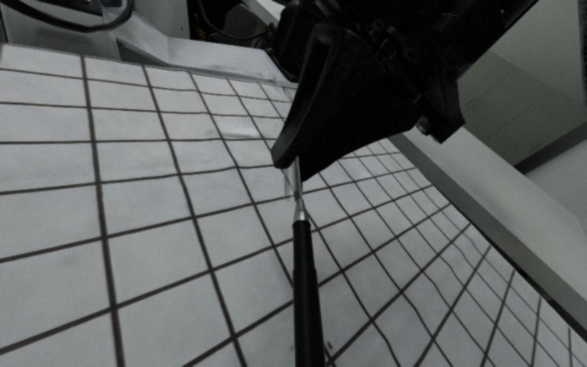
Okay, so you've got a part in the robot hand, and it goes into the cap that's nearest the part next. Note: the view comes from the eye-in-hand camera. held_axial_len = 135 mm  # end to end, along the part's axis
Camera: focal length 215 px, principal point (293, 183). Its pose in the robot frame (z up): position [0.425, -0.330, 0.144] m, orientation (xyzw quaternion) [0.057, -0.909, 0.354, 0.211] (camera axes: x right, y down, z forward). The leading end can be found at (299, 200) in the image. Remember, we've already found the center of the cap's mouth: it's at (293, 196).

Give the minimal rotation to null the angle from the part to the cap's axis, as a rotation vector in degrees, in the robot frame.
[-4, 0, 3]
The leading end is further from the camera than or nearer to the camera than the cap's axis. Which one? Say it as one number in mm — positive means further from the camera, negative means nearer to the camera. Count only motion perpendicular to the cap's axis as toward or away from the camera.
-5.2
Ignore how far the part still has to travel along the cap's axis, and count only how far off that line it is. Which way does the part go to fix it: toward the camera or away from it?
Away from the camera, 5.2 mm.
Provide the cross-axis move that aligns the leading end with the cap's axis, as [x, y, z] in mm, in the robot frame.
[0.6, 0.0, -6.2]
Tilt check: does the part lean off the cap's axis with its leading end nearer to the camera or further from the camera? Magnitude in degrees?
further, 5 deg
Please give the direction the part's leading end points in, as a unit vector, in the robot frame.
[-0.05, -1.00, -0.07]
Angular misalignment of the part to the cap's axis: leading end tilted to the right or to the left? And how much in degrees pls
right, 1 deg
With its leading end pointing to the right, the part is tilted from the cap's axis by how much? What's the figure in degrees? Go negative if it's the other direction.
1
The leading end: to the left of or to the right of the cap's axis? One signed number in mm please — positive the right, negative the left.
3.5
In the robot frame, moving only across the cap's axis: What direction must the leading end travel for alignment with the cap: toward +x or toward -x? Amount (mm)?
+x, 0.6 mm
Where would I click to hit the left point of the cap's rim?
(284, 197)
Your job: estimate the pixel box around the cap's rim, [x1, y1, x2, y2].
[284, 191, 301, 201]
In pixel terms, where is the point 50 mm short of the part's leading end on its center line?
(307, 310)
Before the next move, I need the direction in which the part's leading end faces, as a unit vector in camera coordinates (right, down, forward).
[-0.03, -0.69, 0.73]
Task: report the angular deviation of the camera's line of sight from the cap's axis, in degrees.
51 deg
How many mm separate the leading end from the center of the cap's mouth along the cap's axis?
6.8 mm
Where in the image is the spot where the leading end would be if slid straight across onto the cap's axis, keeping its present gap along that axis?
(293, 206)
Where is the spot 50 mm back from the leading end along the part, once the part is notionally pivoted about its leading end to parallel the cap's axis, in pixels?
(309, 313)
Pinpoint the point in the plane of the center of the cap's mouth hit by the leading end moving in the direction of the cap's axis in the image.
(298, 190)
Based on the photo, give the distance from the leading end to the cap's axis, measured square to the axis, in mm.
6.2 mm
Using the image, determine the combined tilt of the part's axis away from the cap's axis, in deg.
5 deg
